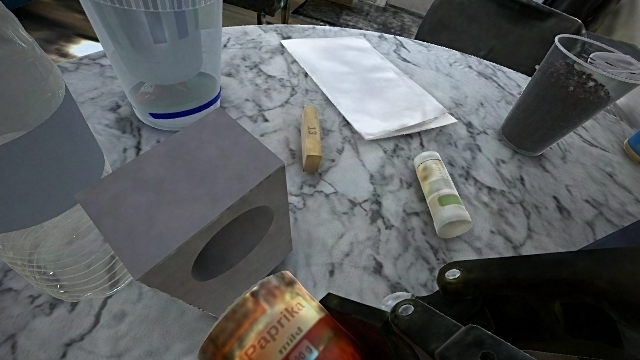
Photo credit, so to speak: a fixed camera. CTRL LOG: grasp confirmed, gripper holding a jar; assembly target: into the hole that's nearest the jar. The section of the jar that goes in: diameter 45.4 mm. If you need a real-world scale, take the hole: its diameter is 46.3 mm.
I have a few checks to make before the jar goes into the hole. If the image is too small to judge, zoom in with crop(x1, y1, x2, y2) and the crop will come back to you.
crop(30, 10, 380, 360)
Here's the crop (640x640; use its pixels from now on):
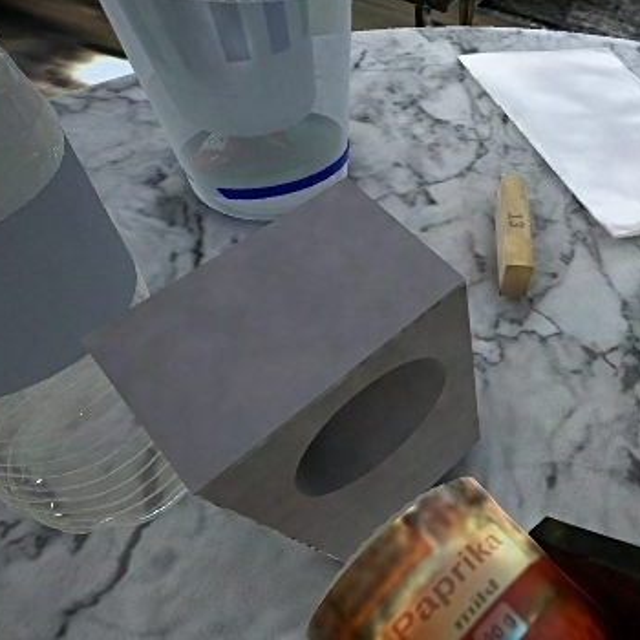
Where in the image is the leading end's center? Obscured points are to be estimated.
(391, 546)
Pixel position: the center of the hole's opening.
(378, 426)
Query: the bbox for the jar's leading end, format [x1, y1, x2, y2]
[311, 478, 457, 621]
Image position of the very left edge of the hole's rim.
(301, 494)
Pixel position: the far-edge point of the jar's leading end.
(409, 559)
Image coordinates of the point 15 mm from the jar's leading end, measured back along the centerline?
(437, 599)
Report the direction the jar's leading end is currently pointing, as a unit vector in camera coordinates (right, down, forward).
[-0.73, -0.57, 0.37]
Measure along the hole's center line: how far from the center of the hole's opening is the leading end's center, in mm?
25.8 mm
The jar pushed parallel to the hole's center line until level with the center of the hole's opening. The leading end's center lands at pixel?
(321, 464)
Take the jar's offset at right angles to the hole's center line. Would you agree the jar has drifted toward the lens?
Yes
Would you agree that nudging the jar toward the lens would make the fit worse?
Yes
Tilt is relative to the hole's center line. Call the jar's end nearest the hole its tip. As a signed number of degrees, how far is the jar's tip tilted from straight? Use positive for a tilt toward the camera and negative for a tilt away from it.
-3°
